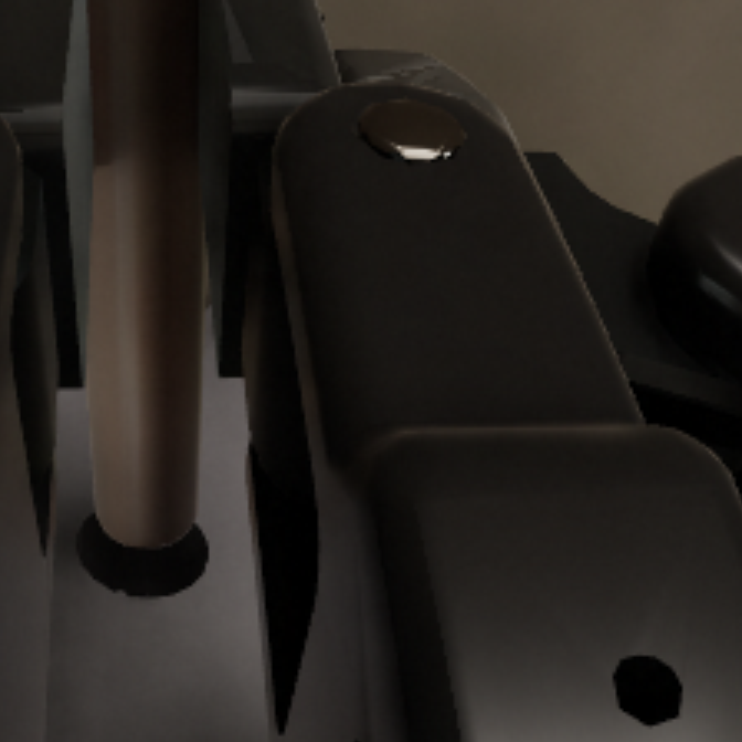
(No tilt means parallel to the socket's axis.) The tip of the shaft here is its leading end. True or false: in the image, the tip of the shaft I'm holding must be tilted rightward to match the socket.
False
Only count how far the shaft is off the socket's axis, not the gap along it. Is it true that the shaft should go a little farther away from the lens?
No
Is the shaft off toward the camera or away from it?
away
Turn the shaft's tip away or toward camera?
toward
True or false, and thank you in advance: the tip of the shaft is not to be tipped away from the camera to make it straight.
True
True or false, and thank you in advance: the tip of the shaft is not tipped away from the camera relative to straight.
False
